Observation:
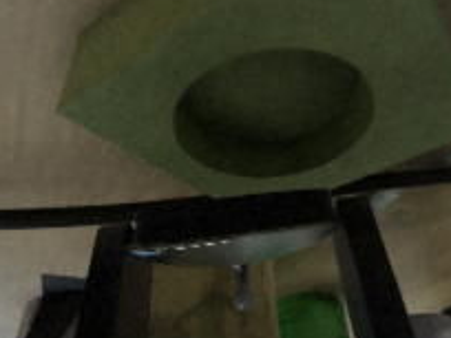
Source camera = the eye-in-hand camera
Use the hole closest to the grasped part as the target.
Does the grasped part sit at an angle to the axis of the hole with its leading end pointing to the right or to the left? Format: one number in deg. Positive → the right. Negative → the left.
-1

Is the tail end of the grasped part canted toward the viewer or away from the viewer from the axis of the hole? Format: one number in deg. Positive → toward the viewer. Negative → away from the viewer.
-26

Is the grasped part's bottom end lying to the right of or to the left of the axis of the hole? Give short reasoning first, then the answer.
Leading end at (234, 201), hole at (274, 125)
Gap along the axis ≈ 22.5 mm
Pushed straight in, it lands at (230, 128)
Its miss has a component of 44.8 px to the left
Scale that way ≈ 3.65 px/mm
Offset = 44.8 / 3.65 = 12.3 mm
Final answer: Left
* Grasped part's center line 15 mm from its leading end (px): (241, 267)
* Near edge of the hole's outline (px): (272, 48)
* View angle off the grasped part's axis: 87°
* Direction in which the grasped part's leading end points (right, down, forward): [-0.12, -0.97, 0.22]
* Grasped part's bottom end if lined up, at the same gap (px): (285, 197)
